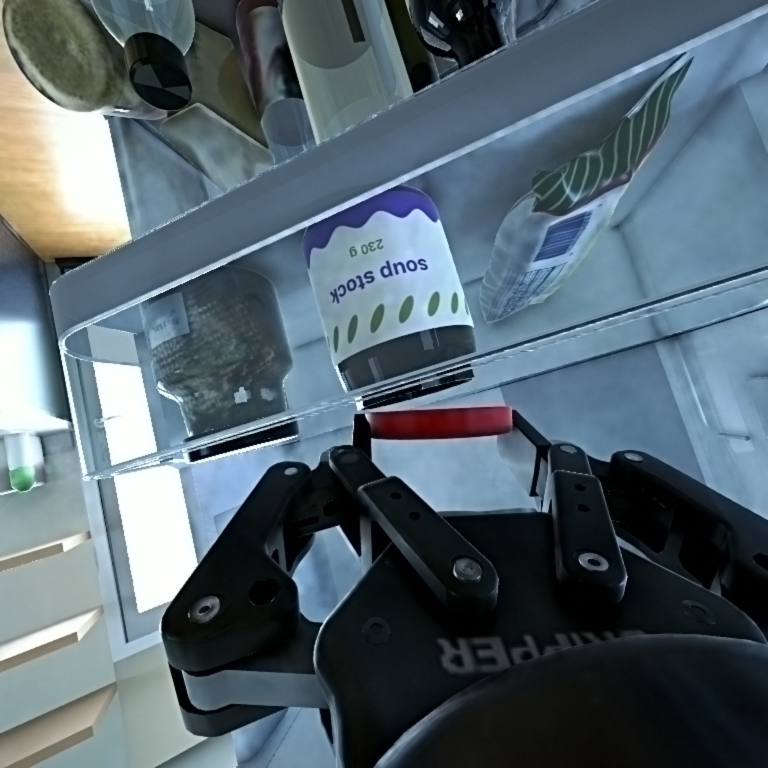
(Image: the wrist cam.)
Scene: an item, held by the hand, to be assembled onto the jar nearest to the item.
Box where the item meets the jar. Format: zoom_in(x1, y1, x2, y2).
zoom_in(310, 280, 560, 530)
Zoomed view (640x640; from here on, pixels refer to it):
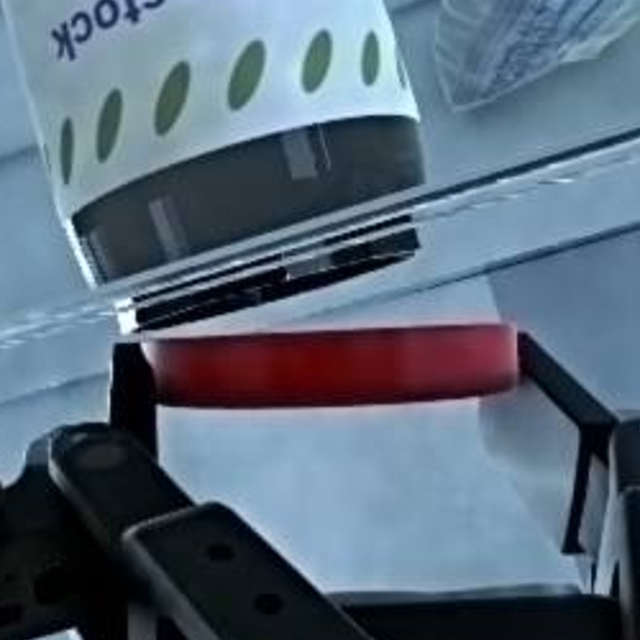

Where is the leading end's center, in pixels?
(322, 331)

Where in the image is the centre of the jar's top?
(273, 295)

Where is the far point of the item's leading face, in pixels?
(319, 332)

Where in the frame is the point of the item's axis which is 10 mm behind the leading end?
(326, 388)

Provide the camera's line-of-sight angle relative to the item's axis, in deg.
90°

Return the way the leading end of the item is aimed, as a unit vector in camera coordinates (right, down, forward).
[-0.05, -1.00, 0.08]

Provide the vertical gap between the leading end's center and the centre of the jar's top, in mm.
8.9 mm

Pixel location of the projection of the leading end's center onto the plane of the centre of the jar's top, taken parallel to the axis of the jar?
(309, 283)

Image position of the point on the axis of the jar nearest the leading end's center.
(285, 341)

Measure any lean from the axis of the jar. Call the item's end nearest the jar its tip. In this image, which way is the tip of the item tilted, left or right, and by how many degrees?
Right, 12 degrees

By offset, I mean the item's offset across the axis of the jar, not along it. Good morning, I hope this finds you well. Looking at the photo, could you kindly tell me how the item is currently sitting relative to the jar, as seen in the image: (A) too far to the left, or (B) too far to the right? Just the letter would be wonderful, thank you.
B

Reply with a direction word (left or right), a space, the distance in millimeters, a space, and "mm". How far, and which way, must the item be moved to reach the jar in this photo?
left 6.9 mm
